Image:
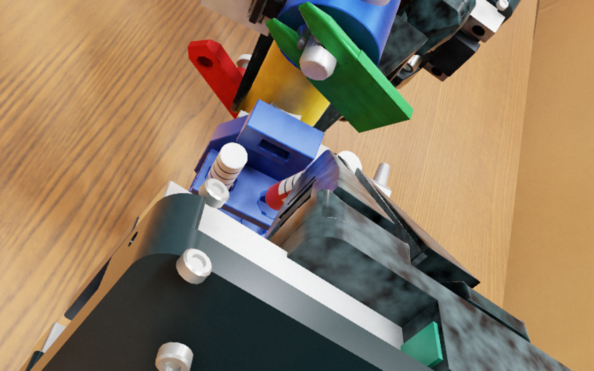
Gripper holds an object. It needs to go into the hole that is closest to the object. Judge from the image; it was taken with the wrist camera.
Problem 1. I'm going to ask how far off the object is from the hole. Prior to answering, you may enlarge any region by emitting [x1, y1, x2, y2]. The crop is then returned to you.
[220, 150, 320, 250]
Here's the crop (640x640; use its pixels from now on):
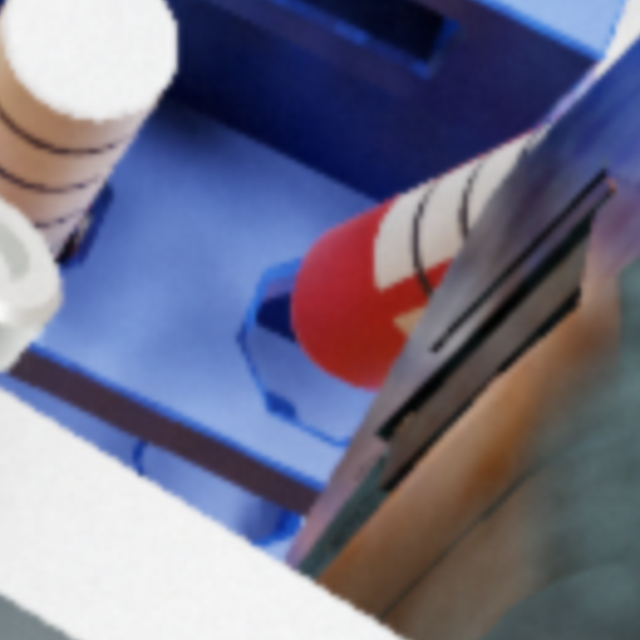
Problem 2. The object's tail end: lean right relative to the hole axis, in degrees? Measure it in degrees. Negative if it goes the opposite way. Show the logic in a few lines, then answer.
Leading end at (346, 317)
10 mm back along its center line: (435, 277)
If it were straight, that would be at (406, 248)
The difference has a component of 30.5 px right
At about 18.88 px/mm, that's 30.5 / 18.88 = 1.6 mm
Its tail end leans asin(1.6 / 10) = 9° that way, so its leading end points left
Final answer: 9
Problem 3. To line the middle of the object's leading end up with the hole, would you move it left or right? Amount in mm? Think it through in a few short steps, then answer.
Leading end at (346, 317), hole at (337, 347)
Gap along the axis ≈ 9.0 mm
Pushed straight in, it lands at (296, 374)
Its miss has a component of 40.8 px left
Scale that way ≈ 17.6 px/mm
Offset = 40.8 / 17.6 = 2.3 mm
Final answer: Right, 2.3 mm
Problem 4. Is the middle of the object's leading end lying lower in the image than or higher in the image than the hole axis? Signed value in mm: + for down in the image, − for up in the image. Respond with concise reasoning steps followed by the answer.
Leading end at (346, 317), hole at (337, 347)
Gap along the axis ≈ 9.0 mm
Pushed straight in, it lands at (296, 374)
Its miss has a component of 32.4 px down in the image
Scale that way ≈ 17.23 px/mm
Offset = 32.4 / 17.23 = 1.9 mm
Final answer: 1.9
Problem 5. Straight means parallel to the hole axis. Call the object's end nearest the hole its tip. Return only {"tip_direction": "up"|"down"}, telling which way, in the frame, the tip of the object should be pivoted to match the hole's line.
{"tip_direction": "down"}
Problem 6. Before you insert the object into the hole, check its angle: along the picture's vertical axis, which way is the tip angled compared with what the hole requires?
Up
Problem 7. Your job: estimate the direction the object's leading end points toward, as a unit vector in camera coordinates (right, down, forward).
[-0.48, 0.22, 0.85]
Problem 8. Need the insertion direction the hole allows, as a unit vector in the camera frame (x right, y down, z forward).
[-0.33, 0.36, 0.87]
